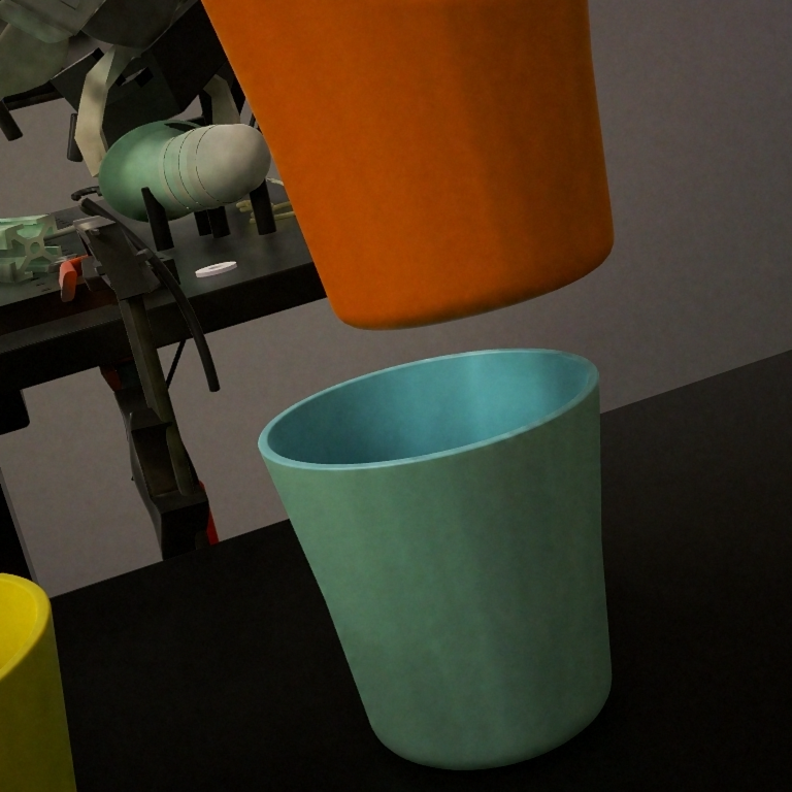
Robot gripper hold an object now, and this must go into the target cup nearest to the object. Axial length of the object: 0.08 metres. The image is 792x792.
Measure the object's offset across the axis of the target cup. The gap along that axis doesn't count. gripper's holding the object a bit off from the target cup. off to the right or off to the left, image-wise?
to the right
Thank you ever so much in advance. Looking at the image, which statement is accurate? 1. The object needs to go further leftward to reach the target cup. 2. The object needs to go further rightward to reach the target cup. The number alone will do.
1
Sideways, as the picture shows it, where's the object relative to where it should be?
Too far right
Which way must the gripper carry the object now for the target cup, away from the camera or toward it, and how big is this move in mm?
Away from the camera, 16.0 mm.
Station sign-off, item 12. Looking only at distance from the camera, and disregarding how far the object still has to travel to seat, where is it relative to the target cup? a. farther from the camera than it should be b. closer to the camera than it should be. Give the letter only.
b
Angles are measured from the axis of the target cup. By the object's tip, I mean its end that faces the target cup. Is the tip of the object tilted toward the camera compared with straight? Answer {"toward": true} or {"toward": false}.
{"toward": true}
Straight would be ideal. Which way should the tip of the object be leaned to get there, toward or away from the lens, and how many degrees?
Away from the lens, 2°
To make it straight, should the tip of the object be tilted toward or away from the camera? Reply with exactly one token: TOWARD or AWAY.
AWAY
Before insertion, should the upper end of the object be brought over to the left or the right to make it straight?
right
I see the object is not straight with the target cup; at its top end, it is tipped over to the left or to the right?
It is tipped to the left.
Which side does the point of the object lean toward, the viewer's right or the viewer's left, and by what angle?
The viewer's right, 3°
